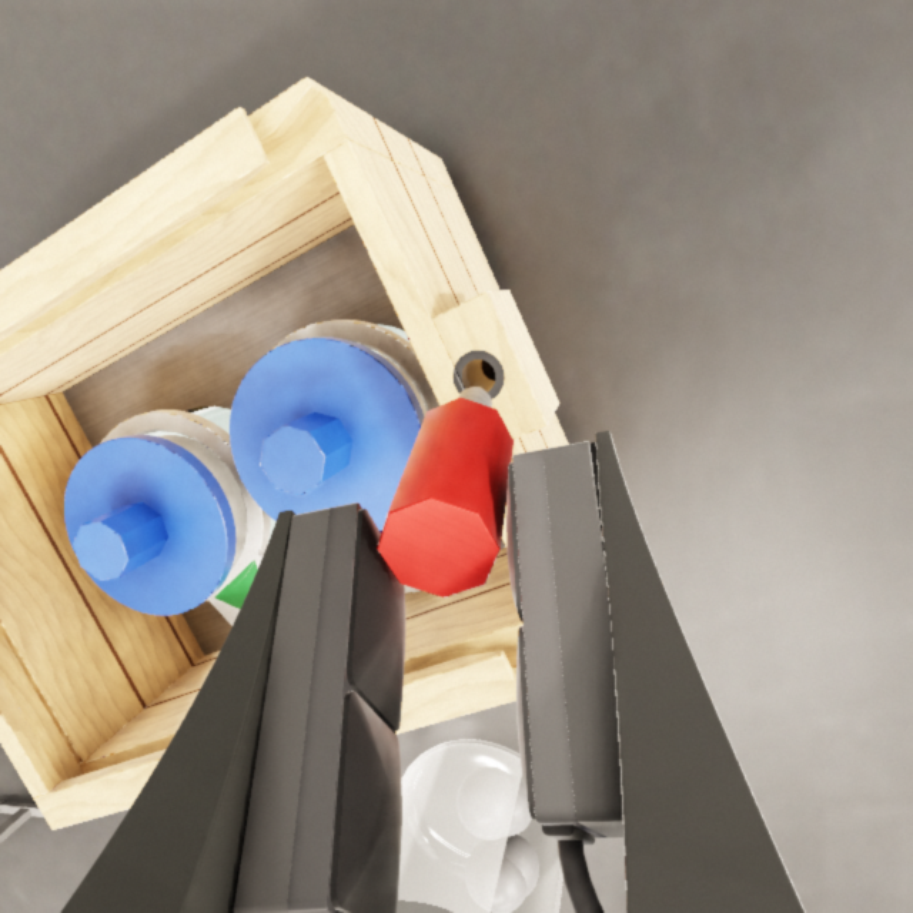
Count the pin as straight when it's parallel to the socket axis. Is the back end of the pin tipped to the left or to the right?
right
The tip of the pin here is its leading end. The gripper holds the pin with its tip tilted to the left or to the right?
The tip is tilted to the left.
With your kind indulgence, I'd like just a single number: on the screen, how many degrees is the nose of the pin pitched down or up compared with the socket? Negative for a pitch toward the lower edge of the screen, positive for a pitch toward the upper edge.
+15°
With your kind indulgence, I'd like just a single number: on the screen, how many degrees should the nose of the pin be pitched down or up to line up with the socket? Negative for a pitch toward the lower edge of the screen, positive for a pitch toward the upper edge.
-15°
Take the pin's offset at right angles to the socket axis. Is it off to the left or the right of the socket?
right
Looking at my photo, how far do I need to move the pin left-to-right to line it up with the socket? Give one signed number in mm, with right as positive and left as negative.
-4 mm
